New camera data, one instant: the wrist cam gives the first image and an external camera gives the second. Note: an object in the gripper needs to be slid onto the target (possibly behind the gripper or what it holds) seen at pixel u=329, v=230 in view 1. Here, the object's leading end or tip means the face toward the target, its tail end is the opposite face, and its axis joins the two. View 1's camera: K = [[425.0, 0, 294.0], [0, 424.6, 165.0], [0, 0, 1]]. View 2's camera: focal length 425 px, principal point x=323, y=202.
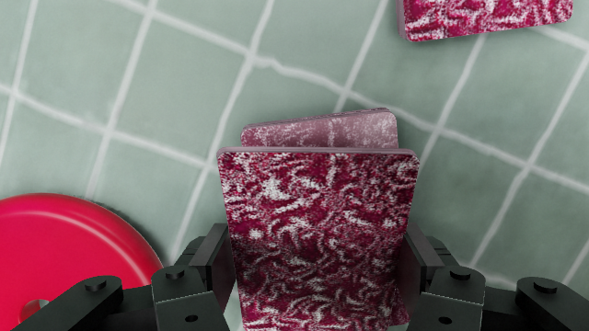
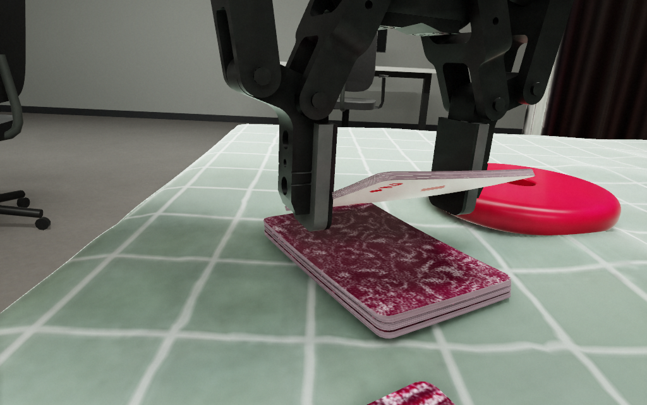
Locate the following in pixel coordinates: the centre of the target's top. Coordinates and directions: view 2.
x=372, y=244
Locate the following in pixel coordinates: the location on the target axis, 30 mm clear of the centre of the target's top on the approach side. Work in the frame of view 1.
x=334, y=264
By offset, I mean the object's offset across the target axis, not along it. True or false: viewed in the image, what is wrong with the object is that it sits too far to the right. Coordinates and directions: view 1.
False
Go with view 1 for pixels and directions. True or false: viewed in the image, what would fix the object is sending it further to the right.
True
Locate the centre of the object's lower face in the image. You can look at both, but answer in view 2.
x=389, y=198
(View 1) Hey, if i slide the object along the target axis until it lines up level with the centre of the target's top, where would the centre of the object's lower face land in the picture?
x=313, y=231
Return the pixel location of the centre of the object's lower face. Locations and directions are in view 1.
x=314, y=250
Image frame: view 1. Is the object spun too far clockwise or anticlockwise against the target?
clockwise
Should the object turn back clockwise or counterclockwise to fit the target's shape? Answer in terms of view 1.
counterclockwise
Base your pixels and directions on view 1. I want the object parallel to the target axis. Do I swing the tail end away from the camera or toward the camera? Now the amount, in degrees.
toward, 24°
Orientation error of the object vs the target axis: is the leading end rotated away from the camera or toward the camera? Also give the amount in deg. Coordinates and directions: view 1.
toward, 24°
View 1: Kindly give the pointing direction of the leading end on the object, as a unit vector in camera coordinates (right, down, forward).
[0.04, -0.59, 0.81]
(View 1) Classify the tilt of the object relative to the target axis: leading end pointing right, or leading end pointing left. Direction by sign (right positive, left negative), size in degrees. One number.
4
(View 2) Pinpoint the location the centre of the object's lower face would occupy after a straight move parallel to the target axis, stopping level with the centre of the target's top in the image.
x=385, y=242
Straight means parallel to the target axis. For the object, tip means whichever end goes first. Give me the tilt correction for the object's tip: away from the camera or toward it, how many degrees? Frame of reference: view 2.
Away from the camera, 21°
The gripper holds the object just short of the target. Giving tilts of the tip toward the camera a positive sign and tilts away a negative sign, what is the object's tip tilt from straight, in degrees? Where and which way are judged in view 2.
+21°
